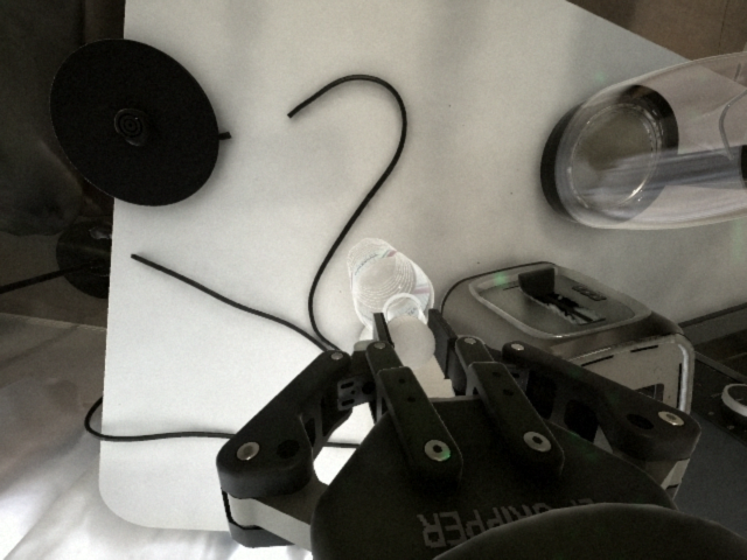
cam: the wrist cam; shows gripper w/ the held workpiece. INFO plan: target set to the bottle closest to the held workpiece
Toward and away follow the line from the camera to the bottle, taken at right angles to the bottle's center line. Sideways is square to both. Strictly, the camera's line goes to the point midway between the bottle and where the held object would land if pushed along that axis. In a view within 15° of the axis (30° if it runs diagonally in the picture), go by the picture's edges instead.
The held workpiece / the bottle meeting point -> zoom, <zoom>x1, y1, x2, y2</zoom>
<zoom>330, 270, 450, 390</zoom>
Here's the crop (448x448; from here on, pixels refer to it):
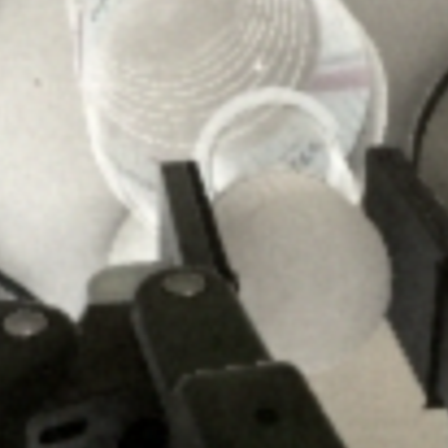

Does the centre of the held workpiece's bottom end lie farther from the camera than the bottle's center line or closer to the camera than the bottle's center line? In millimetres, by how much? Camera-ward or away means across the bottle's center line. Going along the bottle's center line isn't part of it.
1 mm farther

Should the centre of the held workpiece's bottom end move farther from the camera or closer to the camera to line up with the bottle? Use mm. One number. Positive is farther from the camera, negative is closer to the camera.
-1

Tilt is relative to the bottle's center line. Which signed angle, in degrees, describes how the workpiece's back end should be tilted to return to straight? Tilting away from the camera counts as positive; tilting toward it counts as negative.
+11.1°

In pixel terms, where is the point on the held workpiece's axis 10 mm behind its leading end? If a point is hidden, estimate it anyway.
(290, 269)

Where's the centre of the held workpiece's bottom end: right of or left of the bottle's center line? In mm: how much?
6 mm left

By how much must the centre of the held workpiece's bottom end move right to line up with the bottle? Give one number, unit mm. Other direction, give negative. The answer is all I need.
6

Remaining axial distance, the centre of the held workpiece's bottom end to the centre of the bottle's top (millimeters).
12 mm

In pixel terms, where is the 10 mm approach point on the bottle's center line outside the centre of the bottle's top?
(307, 225)

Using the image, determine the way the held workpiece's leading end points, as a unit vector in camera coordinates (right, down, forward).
[-0.10, -0.07, 0.99]

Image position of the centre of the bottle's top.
(291, 200)

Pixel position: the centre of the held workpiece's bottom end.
(277, 252)
